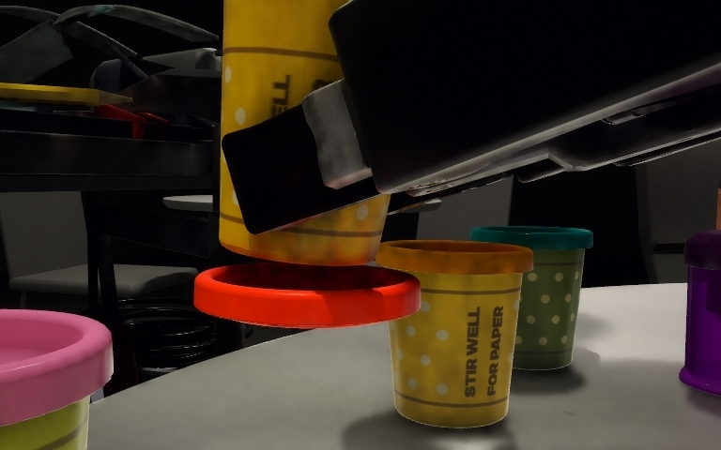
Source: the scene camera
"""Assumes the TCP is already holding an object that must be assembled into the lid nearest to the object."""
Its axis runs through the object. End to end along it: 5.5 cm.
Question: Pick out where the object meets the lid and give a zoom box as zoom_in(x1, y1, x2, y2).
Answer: zoom_in(200, 0, 650, 450)
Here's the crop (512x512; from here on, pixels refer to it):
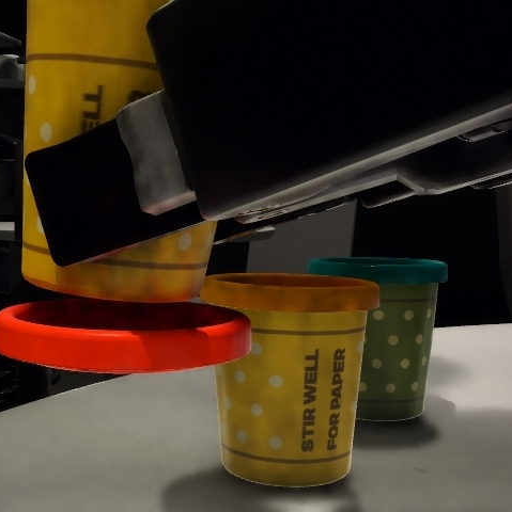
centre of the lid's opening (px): [124, 314]
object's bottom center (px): [111, 288]
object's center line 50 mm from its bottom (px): [140, 44]
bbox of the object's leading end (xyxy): [21, 272, 199, 306]
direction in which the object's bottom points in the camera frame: [-0.13, 0.99, 0.10]
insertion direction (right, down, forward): [-0.01, 1.00, 0.07]
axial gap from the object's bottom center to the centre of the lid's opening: 0.005 m
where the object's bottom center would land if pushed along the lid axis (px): [111, 309]
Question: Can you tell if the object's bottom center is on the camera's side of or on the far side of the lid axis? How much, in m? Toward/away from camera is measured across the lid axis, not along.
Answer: far side, 0.006 m
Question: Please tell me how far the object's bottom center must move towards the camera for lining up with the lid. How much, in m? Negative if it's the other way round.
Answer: 0.006
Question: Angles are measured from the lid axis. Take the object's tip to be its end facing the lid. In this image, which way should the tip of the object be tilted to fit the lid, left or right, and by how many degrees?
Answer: Right, 6 degrees
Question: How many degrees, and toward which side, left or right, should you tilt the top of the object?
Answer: 6 degrees, left
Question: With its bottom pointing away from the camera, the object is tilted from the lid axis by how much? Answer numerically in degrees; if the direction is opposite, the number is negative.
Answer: 2
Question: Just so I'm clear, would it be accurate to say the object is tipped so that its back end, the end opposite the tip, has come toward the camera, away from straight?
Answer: Yes
